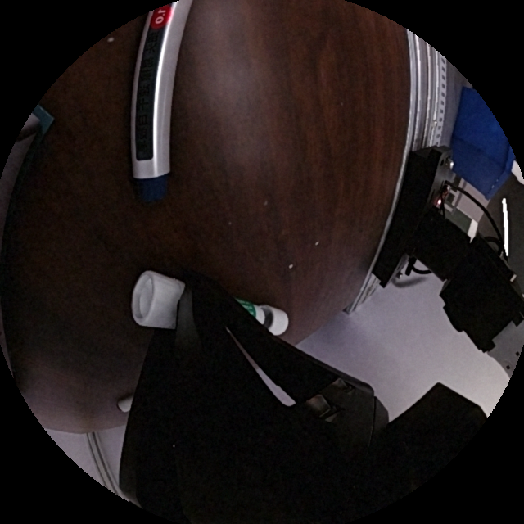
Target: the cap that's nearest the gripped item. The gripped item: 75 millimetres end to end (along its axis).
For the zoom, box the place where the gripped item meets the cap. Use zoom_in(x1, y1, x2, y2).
zoom_in(200, 270, 300, 370)
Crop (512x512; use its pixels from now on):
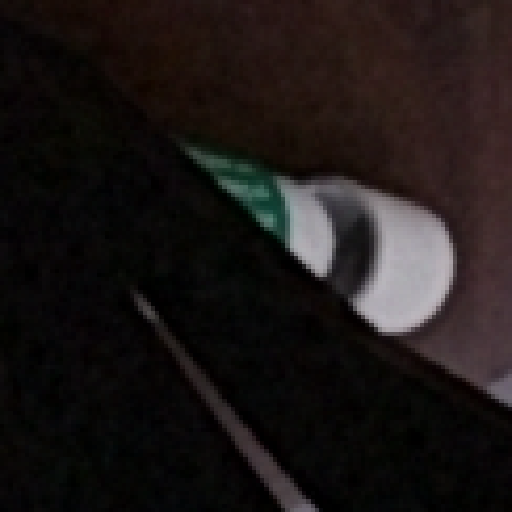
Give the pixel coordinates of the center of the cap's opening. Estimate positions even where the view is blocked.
(314, 250)
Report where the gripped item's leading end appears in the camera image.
(282, 243)
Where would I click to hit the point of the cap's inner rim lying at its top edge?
(327, 184)
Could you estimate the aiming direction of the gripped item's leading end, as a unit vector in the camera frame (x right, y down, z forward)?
[0.47, 0.31, 0.82]
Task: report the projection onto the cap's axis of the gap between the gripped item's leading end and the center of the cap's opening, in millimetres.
3.5 mm
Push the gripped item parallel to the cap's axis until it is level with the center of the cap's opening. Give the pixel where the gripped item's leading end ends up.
(298, 246)
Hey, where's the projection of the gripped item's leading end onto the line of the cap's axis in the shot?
(298, 247)
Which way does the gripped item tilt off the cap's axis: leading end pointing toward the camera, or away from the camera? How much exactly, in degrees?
Away, 4°
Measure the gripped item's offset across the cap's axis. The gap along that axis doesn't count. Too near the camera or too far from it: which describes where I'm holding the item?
Too far from it.
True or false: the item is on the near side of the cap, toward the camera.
False
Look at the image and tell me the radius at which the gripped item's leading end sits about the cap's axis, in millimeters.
2.5 mm
